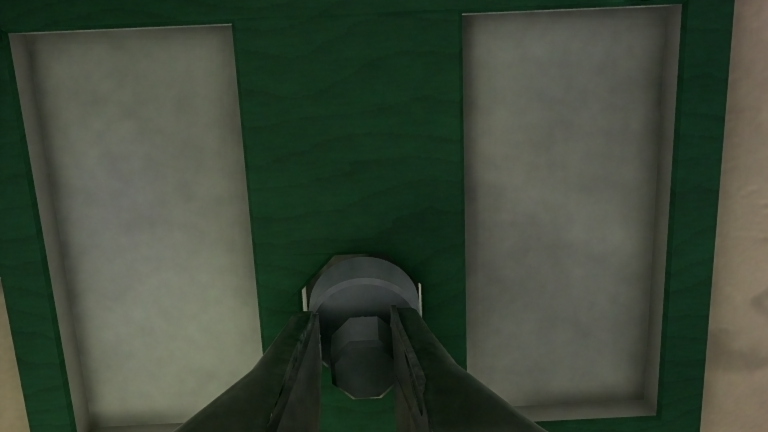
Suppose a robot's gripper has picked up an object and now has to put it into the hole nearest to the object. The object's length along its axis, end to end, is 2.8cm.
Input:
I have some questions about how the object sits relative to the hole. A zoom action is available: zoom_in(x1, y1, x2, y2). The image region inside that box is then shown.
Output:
zoom_in(240, 180, 460, 400)
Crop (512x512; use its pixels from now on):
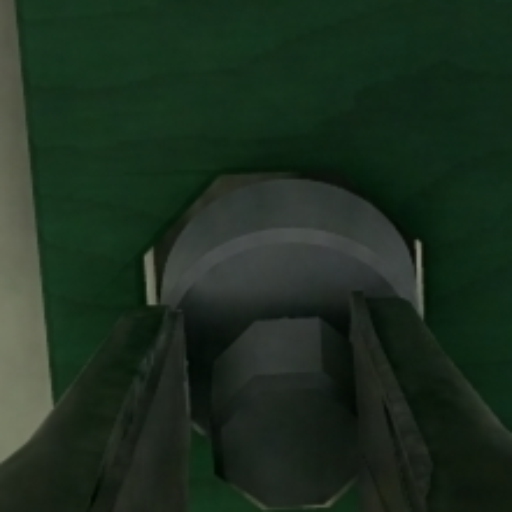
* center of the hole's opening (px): (285, 307)
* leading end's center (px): (289, 289)
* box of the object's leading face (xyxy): [163, 175, 415, 396]
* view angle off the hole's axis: 22 deg
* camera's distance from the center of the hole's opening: 16.7 cm
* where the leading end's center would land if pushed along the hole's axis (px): (289, 279)

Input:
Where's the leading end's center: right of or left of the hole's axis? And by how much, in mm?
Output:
0 mm

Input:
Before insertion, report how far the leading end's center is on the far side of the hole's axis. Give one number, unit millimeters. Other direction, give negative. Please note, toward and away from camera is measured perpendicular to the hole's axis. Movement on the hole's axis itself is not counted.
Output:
-3

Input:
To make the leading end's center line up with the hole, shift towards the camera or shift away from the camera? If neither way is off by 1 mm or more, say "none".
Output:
away

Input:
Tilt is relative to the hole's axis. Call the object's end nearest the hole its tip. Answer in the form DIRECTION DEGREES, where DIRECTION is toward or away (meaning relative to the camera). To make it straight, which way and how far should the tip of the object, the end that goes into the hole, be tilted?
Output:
away 8

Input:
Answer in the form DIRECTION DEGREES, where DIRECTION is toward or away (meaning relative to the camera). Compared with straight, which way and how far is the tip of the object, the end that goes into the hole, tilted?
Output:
toward 8
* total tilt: 8 deg
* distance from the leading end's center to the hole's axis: 3 mm
